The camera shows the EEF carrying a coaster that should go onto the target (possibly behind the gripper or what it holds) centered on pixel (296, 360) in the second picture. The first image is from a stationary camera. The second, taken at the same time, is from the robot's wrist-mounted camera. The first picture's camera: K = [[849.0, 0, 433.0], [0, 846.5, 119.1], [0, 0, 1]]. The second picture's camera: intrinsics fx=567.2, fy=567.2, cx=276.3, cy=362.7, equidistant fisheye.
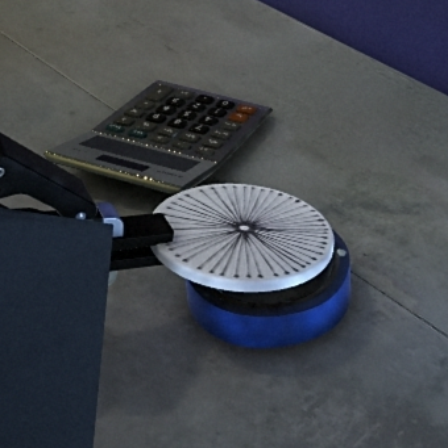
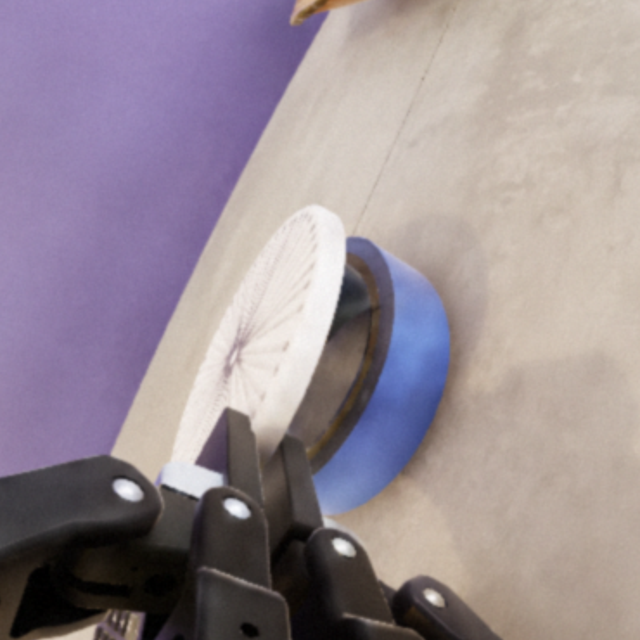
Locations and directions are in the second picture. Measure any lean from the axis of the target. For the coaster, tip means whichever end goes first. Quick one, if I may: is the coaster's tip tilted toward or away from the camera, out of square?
Toward
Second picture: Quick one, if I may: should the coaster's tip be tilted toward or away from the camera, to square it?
Away
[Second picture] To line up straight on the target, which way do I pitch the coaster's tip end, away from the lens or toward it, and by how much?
Away from the lens, 10°
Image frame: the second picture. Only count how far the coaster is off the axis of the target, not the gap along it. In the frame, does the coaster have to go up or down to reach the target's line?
It has to go up in the frame.
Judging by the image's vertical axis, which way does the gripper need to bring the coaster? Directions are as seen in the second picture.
Up
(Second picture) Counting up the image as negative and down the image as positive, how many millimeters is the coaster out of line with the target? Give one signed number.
+7.7 mm
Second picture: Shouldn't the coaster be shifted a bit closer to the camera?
No
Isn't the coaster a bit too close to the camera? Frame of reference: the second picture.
Yes
